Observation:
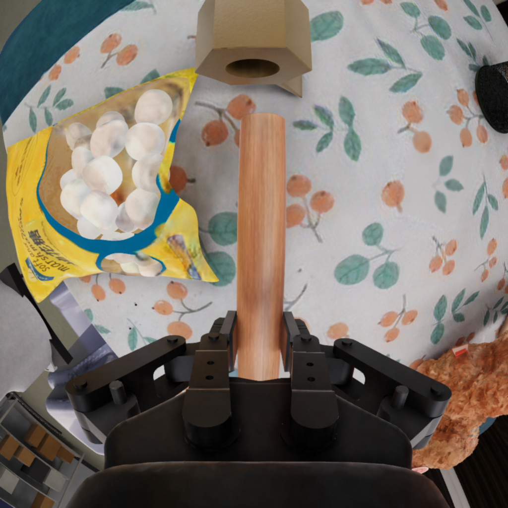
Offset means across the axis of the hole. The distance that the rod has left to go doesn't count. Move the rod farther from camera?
No
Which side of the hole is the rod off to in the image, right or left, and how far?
Right, 6 mm
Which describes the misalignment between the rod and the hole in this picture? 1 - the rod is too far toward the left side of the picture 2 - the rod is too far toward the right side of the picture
2
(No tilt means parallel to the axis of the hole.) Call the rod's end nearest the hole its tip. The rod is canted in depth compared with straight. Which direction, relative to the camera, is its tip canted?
Away from the camera
